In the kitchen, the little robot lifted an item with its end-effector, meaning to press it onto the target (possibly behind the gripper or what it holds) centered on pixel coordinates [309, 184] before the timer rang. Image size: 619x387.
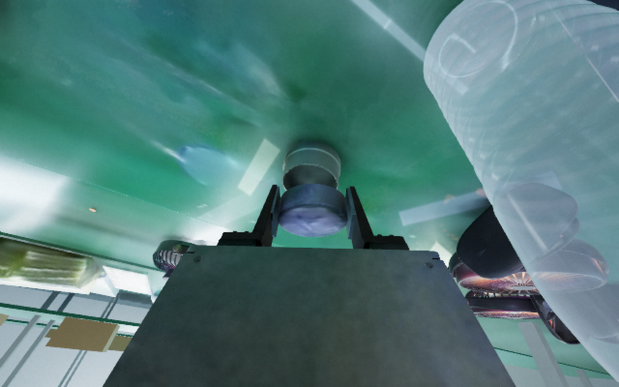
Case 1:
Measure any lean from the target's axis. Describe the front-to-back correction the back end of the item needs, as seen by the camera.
Leaning toward the camera
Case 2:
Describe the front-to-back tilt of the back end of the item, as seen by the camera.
Leaning away from the camera
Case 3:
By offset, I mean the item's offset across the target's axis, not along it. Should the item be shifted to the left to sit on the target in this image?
Yes
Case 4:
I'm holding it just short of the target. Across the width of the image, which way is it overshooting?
To the right.
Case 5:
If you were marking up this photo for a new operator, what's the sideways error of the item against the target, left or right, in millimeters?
Right, 5 mm
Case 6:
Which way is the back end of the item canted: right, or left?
It's canted right.
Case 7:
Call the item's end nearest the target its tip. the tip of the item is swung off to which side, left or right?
left
